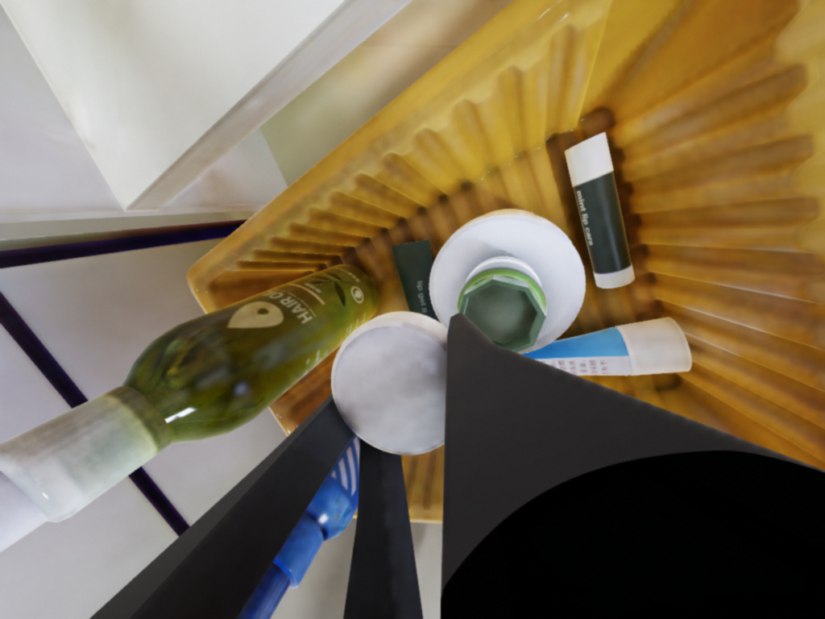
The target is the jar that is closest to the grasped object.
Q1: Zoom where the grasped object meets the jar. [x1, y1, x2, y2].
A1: [260, 150, 610, 500]
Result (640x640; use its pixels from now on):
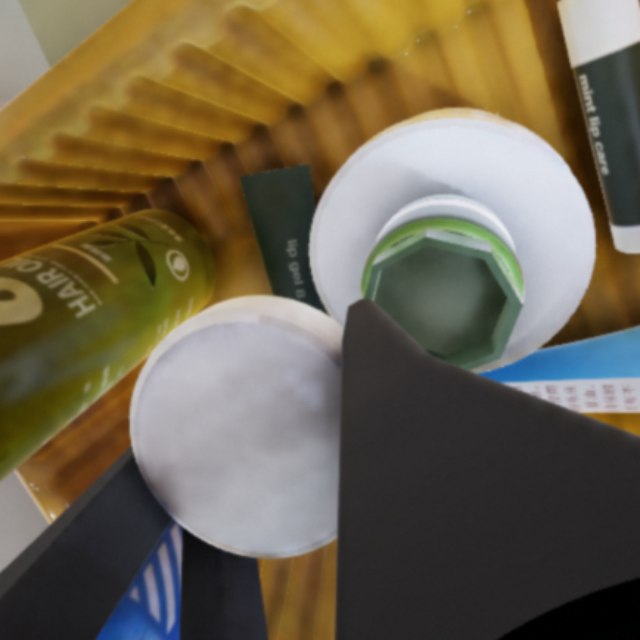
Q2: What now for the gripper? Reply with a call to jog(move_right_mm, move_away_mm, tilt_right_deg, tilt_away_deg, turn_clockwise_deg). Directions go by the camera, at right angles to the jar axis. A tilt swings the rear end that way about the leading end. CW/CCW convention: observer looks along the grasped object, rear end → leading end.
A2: jog(18.0, -10.4, -3, 15, 0)
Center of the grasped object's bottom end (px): [266, 409]
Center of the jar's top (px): [436, 312]
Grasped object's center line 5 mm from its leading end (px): [256, 424]
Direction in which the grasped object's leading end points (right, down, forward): [0.22, -0.15, 0.97]
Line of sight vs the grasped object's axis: 26.2°
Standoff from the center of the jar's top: 29 mm
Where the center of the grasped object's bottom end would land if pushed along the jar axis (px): [321, 322]
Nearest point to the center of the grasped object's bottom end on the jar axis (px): [422, 407]
